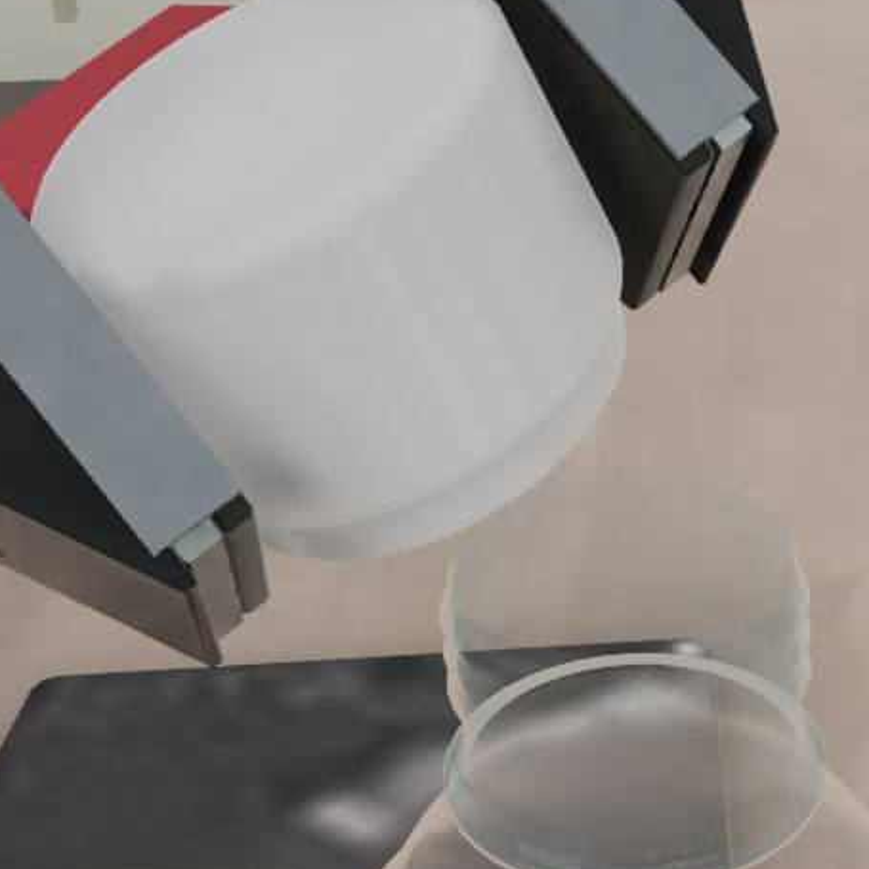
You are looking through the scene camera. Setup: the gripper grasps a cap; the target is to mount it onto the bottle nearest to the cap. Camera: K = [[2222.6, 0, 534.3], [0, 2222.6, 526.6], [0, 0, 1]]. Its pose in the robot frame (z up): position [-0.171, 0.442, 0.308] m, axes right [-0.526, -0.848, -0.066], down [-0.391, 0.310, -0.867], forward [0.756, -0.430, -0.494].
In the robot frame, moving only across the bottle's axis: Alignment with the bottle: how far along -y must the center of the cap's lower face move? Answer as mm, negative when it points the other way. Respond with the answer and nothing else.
13.8
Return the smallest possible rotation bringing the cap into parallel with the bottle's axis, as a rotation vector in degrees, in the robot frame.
[22, -1, 0]
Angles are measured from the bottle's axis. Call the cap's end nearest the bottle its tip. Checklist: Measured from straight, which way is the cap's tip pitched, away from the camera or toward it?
The tip is pitched 11° away from the camera.
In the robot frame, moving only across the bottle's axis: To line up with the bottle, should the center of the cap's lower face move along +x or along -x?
-x
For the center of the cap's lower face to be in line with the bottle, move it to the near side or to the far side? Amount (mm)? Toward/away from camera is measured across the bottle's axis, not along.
5.5 mm to the far side
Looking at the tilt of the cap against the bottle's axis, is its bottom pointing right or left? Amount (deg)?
20 degrees right
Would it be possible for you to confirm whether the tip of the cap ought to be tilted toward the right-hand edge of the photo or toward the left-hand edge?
It ought to be tilted toward the left-hand edge.
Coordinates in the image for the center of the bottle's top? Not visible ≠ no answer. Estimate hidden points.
(623, 583)
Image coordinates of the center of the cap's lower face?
(424, 404)
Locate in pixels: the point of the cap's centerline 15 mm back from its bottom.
(323, 230)
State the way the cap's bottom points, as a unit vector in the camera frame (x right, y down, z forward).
[0.39, 0.69, 0.61]
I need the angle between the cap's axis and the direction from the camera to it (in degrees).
56
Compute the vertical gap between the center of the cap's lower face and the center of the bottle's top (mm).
18.3
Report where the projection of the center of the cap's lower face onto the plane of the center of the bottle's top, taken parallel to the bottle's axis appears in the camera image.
(448, 637)
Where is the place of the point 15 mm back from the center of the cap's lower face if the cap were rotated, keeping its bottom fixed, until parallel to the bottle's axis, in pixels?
(402, 191)
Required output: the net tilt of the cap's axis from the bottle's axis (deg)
22
